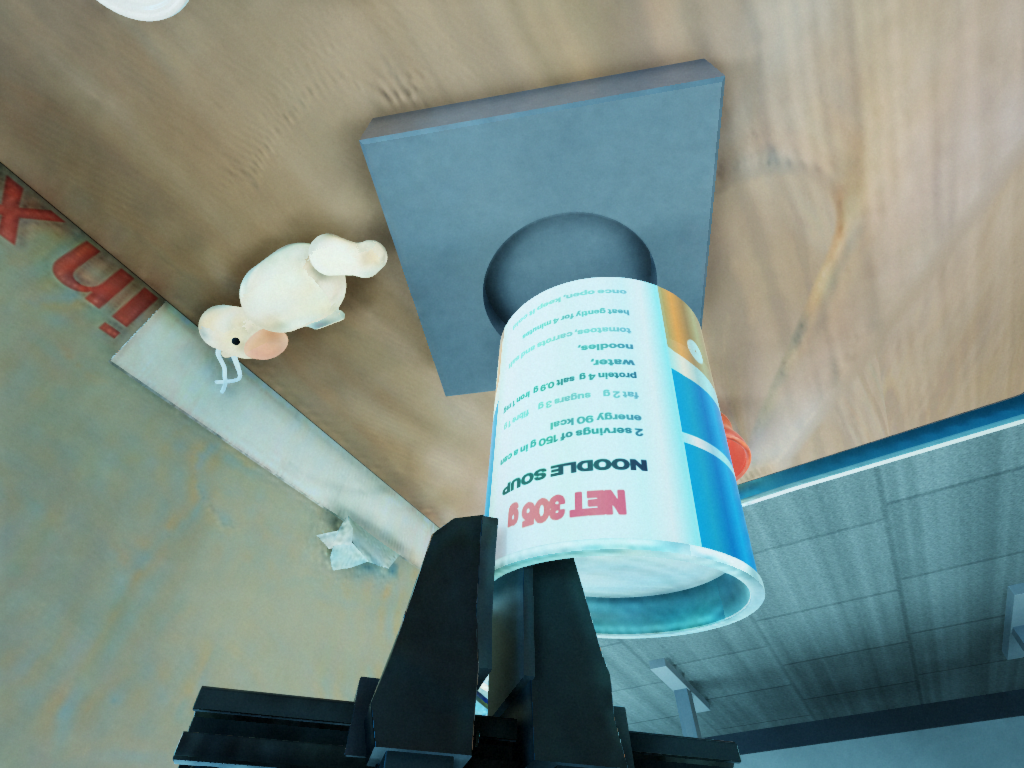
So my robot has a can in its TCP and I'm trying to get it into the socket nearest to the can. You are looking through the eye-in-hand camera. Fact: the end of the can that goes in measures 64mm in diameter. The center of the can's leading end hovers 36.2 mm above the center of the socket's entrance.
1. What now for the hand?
Tilt the can's back end 5 degrees right and 9 degrees to the near side, pivoting on its leading end. Move the can 6.5 mm left. Then slide it straight in.

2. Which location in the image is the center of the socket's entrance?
(569,294)

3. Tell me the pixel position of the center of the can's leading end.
(598,352)

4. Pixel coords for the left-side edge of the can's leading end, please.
(502,363)

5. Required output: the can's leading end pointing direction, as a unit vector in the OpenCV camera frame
[0.05, -0.78, 0.62]

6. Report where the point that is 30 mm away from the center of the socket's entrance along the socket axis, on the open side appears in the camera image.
(576,344)

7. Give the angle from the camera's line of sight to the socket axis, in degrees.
33 degrees

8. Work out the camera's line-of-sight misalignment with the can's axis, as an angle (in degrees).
48 degrees

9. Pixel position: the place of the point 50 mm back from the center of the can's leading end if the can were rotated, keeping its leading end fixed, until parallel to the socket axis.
(622,476)

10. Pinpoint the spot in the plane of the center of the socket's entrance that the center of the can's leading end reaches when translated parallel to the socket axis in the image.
(586,292)
